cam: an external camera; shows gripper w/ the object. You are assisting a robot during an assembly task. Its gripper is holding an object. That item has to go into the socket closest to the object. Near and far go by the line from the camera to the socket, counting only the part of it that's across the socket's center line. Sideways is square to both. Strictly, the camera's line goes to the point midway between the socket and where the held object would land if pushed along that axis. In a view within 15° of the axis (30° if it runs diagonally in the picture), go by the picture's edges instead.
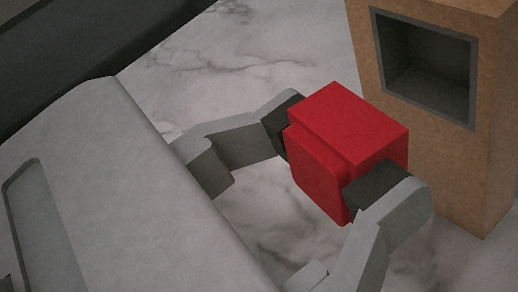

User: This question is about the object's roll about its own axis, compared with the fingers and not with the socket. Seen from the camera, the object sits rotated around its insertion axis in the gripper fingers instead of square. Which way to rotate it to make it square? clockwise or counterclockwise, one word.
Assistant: counterclockwise

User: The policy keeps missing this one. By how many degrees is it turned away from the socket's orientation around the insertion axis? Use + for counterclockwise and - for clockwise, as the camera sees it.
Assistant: -2°

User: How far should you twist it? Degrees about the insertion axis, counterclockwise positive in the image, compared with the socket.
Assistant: +2

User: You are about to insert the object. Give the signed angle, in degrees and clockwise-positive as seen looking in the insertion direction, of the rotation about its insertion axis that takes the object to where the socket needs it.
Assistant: -2°

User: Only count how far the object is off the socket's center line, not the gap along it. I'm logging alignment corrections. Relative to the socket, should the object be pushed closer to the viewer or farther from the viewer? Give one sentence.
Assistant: It should be pushed closer to the viewer.

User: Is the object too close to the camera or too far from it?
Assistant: Too far

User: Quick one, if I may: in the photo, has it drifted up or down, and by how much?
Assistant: Down, 5.2 mm

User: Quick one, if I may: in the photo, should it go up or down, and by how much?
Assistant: Up, 5.2 mm

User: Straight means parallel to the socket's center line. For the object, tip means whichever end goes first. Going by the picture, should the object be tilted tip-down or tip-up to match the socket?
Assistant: tip-up

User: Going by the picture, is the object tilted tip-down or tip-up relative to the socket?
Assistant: tip-down

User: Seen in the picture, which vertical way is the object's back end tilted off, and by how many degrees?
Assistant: Up, 9°
